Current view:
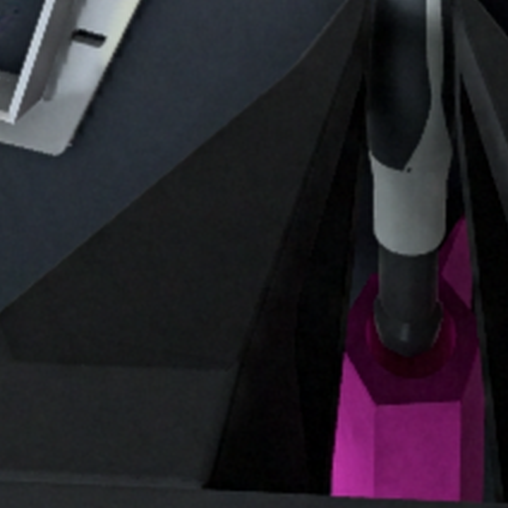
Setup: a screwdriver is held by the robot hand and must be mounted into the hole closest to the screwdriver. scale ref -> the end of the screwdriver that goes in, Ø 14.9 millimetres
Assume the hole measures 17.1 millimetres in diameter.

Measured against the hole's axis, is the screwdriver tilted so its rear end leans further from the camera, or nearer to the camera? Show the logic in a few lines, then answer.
If it were straight, the screwdriver would be seen about 44° from end-on
It's seen about 48° from end-on
Its rear end leans 48 - 44 = 4° further from the camera, so its leading end points nearer to the camera
Final answer: further

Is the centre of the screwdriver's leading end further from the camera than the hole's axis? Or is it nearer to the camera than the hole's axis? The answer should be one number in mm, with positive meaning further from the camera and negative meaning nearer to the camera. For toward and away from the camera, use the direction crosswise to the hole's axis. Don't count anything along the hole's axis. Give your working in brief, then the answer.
Leading end at (407, 326), hole at (410, 330)
Gap along the axis ≈ 0.6 mm
Pushed straight in, it lands at (407, 329)
Its miss has a component of 1.3 px further from the camera
Scale that way ≈ 5.18 px/mm
Offset = 1.3 / 5.18 = 0.3 mm
Final answer: 0.3

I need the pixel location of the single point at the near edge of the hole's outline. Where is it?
(410, 378)

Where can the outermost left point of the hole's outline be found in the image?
(366, 327)

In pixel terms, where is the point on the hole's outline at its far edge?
(411, 289)

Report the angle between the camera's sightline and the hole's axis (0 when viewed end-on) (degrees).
44

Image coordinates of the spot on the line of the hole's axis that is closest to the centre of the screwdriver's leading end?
(410, 327)
